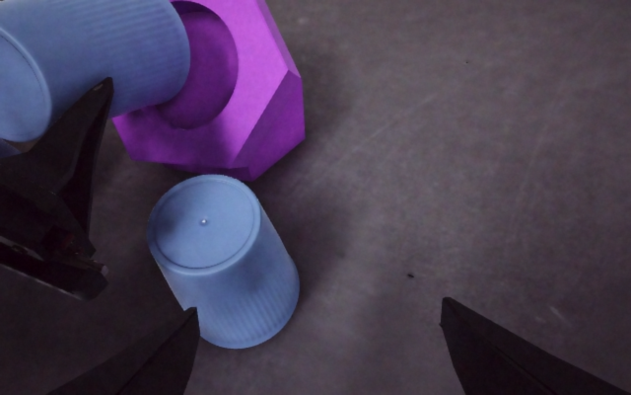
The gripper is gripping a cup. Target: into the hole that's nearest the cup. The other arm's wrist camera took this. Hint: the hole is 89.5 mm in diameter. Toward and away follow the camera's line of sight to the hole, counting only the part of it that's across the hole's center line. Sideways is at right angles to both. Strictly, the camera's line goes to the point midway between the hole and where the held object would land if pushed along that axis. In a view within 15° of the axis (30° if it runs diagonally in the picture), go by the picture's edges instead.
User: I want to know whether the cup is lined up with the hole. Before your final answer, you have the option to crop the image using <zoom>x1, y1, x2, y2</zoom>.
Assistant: <zoom>0, 0, 370, 370</zoom>
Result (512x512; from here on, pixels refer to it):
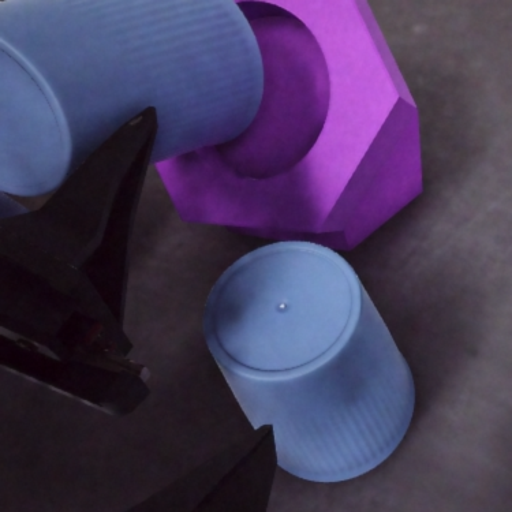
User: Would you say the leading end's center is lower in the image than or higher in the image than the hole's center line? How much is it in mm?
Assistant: 3 mm higher
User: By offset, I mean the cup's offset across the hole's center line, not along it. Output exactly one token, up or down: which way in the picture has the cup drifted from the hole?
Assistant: up
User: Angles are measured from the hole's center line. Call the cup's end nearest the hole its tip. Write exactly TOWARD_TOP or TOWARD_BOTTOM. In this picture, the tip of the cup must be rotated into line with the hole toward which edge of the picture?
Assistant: TOWARD_BOTTOM
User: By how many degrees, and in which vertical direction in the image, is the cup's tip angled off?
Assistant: 21° up
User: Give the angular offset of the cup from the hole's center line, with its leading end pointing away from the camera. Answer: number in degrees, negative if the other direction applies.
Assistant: 10
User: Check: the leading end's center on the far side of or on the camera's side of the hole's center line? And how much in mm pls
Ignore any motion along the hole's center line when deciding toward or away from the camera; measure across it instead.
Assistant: 27 mm to the far side
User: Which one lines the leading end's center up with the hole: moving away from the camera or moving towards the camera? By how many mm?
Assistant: 27 mm towards
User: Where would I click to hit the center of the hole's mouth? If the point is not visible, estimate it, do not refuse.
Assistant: (249, 92)
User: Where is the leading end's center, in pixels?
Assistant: (184, 60)
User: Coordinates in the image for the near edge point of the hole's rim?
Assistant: (325, 121)
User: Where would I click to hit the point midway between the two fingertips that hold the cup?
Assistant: (65, 76)
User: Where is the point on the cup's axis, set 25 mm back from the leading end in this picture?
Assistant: (151, 69)
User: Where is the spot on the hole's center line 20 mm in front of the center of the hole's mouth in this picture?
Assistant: (226, 83)
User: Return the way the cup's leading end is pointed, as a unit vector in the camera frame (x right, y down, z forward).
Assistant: [0.19, -0.50, 0.84]
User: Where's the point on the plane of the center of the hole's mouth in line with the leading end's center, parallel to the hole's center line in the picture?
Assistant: (207, 69)
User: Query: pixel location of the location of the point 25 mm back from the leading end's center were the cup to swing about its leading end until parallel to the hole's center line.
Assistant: (146, 45)
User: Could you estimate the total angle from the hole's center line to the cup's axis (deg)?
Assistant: 23
